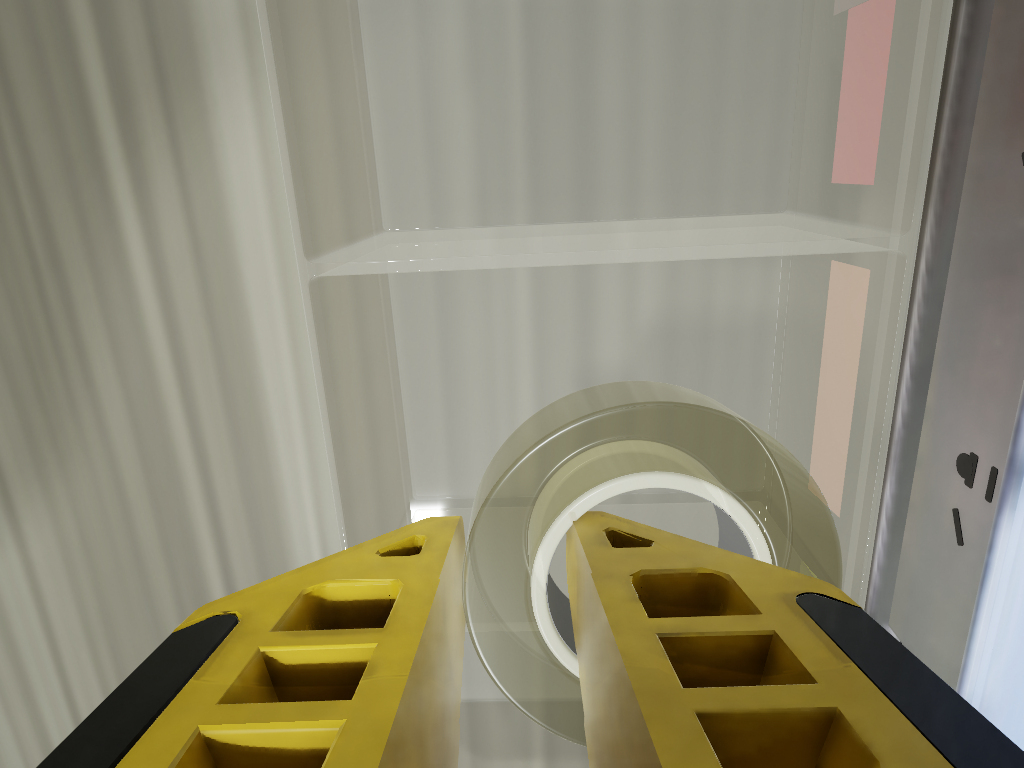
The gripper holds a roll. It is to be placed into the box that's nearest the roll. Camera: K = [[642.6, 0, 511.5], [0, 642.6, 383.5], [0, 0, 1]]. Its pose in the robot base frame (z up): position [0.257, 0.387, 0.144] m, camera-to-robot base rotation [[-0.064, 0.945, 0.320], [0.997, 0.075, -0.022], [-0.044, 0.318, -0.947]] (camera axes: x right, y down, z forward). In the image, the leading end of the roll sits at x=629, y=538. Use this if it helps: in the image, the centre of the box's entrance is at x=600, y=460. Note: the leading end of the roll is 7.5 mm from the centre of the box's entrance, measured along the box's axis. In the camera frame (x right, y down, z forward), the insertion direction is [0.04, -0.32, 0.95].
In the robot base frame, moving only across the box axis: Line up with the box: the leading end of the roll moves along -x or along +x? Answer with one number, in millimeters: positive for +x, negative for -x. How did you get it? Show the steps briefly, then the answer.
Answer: Move right ≈ -1.9 mm, along [-0.30, 0.95, 0.00]
Move to the far side ≈ -11.4 mm, along [0.95, 0.30, 0.00]
x: -1.9 × -0.3 + -11.4 × 0.95 = -10.3 mm
So: -10.3
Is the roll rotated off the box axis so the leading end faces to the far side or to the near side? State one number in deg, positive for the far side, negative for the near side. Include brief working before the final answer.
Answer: Leading end at x=629, y=538
10 mm back along its center line: x=642, y=565
If it were straight, that would be at x=638, y=573
The difference has a component of 7.3 px to the near side
At about 5.65 px/mm, that's 7.3 / 5.65 = 1.3 mm
Its back end leans asin(1.3 / 10) = 7° that way, so its leading end points to the far side
So: 7
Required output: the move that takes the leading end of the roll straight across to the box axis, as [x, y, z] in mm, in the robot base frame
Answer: [-10.3, -5.3, 0.0]
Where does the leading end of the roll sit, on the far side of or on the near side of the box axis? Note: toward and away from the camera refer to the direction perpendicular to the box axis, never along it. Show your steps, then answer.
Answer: Leading end at x=629, y=538, box at x=600, y=460
Gap along the axis ≈ 7.5 mm
Pushed straight in, it lands at x=624, y=515
Its miss has a component of 58.6 px to the far side
Scale that way ≈ 5.12 px/mm
Offset = 58.6 / 5.12 = 11.4 mm
So: far side
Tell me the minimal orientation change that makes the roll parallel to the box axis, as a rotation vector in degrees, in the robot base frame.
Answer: [2, 8, 0]
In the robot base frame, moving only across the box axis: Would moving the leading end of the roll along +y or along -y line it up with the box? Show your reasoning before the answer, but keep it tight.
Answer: Move right ≈ -1.9 mm, along [-0.30, 0.95, 0.00]
Move to the far side ≈ -11.4 mm, along [0.95, 0.30, 0.00]
y: -1.9 × 0.95 + -11.4 × 0.3 = -5.2 mm
So: -y
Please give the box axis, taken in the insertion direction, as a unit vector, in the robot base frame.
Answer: [0.00, 0.00, -1.00]
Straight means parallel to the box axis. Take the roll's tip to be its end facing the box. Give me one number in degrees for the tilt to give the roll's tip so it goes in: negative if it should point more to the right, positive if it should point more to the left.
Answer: -5°
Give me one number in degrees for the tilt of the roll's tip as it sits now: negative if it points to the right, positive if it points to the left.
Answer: +5°
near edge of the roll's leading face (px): x=594, y=384
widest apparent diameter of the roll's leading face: 323 px
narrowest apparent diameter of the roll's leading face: 300 px
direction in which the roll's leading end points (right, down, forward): [0.00, -0.18, 0.98]
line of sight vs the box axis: 26 degrees
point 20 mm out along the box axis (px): x=613, y=520
